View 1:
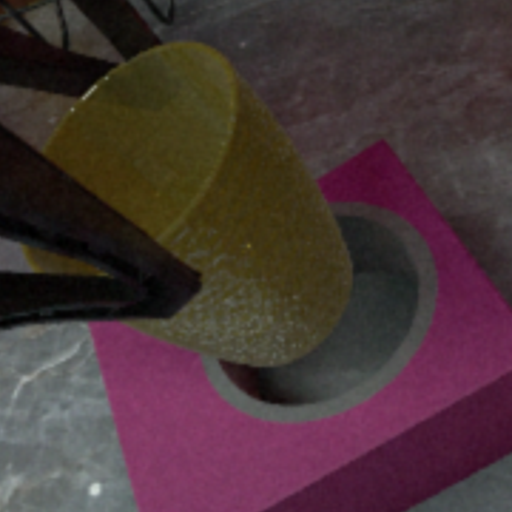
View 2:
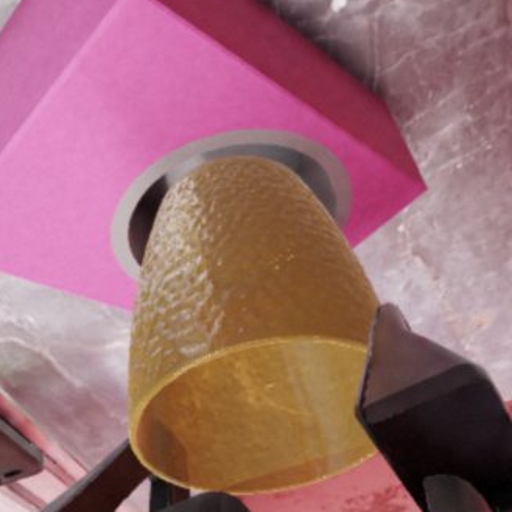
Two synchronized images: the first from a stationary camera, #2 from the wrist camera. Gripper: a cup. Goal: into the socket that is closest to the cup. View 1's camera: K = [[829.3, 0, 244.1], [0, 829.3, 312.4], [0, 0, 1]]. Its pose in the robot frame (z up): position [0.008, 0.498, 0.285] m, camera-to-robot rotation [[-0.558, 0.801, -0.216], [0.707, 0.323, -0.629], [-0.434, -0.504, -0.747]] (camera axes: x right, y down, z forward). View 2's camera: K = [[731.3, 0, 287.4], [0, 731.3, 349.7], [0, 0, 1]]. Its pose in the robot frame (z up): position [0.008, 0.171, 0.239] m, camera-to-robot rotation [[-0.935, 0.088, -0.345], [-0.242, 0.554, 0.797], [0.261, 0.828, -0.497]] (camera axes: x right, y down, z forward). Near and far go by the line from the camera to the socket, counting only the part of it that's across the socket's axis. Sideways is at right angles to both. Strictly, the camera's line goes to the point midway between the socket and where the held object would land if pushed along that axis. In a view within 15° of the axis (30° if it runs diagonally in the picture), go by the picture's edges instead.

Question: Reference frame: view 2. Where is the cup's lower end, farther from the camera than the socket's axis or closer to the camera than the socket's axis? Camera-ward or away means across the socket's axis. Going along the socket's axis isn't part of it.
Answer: closer
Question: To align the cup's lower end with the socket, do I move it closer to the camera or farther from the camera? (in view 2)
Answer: farther
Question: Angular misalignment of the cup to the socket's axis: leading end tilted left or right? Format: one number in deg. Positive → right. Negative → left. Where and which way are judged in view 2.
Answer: +5
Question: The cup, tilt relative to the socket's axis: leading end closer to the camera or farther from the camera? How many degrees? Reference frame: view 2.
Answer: farther, 7°
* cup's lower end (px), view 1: [284, 296]
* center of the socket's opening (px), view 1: [310, 304]
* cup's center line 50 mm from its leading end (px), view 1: [190, 217]
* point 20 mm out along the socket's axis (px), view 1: [286, 270]
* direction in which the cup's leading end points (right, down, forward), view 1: [0.56, 0.43, 0.71]
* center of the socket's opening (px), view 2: [235, 226]
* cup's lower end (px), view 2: [236, 217]
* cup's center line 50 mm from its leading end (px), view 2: [258, 338]
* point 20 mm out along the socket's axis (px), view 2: [249, 272]
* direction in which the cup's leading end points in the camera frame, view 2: [-0.16, -0.78, 0.60]
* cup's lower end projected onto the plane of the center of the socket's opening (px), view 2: [233, 209]
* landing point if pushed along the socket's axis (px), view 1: [289, 302]
